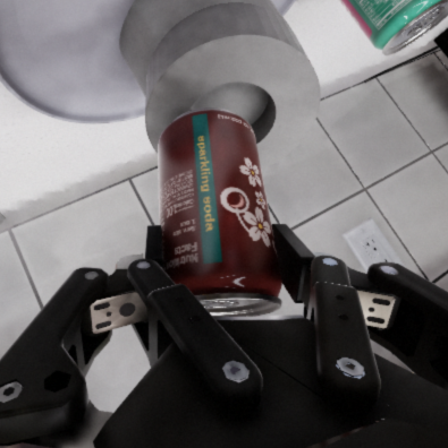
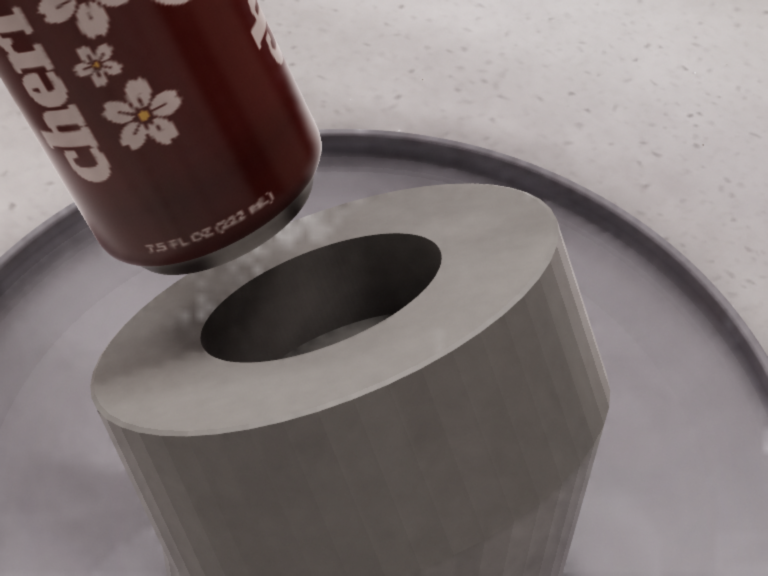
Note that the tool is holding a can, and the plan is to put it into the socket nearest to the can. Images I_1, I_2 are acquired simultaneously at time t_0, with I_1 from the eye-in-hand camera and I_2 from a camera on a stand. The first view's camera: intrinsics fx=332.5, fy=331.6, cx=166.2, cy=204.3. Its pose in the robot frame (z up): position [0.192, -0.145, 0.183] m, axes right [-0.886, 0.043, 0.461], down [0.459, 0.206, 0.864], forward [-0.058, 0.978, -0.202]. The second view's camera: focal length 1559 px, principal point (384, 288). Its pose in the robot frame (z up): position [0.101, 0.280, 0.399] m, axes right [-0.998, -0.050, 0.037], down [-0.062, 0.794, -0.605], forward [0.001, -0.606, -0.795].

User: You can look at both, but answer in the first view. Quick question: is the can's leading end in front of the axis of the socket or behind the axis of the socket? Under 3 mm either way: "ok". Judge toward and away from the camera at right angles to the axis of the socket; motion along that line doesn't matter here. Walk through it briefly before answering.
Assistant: The first view: leading end at (204, 133), socket at (230, 122)
The second view: leading end at (224, 214), socket at (320, 294)
Let g be the gap along the axis, d the offset away from the first view's camera, and s the offset to the right in the first view
s ≈ -17.1 mm
In the first view it looks 2.7 mm out along the axis: 0.64 g + 0.77 d + 0.04 s = 2.7
In the second view it looks 25.9 mm out along the axis: 0.93 g - 0.36 d - 0.08 s = 25.9
Solving: g = 21.2 mm, d = -13.3 mm
Answer: In front
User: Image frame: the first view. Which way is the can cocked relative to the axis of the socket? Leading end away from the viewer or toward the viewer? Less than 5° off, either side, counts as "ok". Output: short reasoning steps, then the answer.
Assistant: Leading end at (204, 133)
50 mm back along its center line: (211, 206)
If it were straight, that would be at (213, 196)
The difference has a component of 10.4 px away from the viewer
At about 1.17 px/mm, that's 10.4 / 1.17 = 8.9 mm
Its tail end leans asin(8.9 / 50) = 10° that way, so its leading end points toward the viewer
Answer: Toward
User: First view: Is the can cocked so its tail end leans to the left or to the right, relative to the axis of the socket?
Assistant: Left
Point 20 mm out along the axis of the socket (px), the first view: (234, 142)
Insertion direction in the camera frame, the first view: [-0.02, -0.79, 0.62]
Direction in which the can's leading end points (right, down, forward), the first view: [-0.02, -0.89, 0.46]
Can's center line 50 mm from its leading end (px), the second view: (127, 34)
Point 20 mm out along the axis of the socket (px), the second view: (289, 218)
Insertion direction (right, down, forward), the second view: [0.33, 0.87, 0.38]
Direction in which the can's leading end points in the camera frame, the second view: [0.37, 0.76, 0.53]
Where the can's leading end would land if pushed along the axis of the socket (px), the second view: (256, 292)
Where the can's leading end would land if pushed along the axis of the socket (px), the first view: (201, 112)
